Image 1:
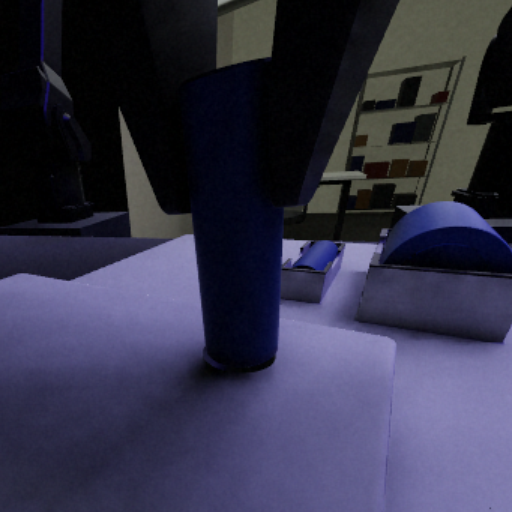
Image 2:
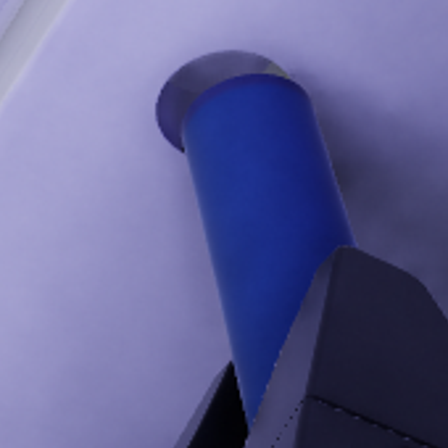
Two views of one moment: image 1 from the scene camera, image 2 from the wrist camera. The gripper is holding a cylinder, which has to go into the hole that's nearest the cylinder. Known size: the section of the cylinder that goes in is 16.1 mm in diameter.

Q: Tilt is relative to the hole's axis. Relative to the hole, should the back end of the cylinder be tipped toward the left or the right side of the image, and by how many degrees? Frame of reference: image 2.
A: Toward the left side, 2.7 degrees

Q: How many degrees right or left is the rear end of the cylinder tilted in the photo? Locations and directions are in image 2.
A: 2.7° right.

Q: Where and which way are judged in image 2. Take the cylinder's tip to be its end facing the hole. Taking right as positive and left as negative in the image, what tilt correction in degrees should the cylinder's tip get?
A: 2.7°

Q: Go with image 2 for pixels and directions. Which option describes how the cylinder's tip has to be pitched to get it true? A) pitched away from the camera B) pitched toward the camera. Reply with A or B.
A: A

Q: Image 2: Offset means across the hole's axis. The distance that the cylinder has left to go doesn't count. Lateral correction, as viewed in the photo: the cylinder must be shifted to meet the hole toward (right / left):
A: Left

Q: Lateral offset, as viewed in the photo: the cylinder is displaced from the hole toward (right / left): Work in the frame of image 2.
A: Right

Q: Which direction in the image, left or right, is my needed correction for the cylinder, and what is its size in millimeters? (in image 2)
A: Left, 2.1 mm
